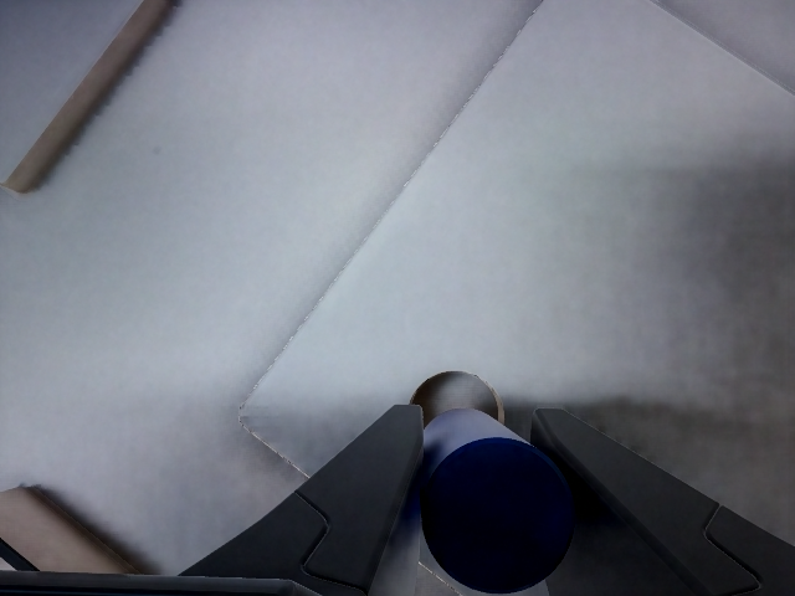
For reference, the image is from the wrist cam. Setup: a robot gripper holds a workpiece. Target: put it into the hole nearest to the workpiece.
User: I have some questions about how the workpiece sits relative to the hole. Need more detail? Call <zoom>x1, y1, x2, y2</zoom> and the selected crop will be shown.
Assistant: <zoom>330, 290, 630, 590</zoom>
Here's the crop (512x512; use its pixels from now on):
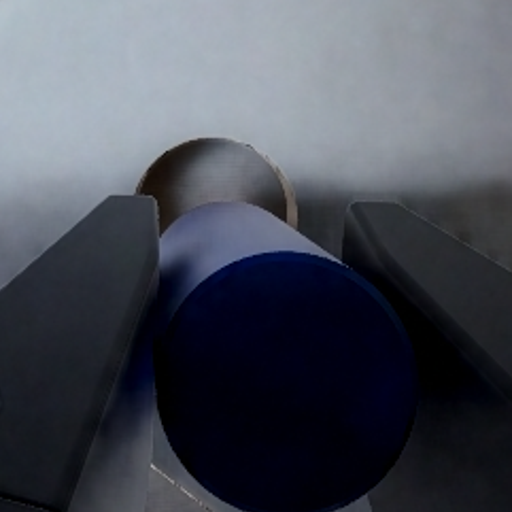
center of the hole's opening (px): [213, 220]
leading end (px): [228, 282]
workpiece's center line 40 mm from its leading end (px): [268, 354]
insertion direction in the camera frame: [0.06, 0.08, 0.99]
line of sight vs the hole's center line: 5 deg
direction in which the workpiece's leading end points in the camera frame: [0.02, 0.08, 1.00]
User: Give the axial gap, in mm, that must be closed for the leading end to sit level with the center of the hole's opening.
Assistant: Can't tell exactly when looking along the axis: probably 0 to 14 mm. A side view would help.
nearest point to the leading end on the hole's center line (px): [213, 222]
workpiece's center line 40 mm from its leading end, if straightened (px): [243, 356]
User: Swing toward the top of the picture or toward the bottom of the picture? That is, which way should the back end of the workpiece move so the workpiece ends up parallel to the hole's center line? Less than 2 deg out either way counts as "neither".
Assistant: neither
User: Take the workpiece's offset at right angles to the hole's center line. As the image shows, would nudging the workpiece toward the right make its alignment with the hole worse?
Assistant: Yes
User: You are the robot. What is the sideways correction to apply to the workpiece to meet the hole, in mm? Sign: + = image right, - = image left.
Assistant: -1.4 mm
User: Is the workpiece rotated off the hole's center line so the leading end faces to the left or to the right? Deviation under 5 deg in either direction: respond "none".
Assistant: none
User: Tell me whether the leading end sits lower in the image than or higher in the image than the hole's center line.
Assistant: lower
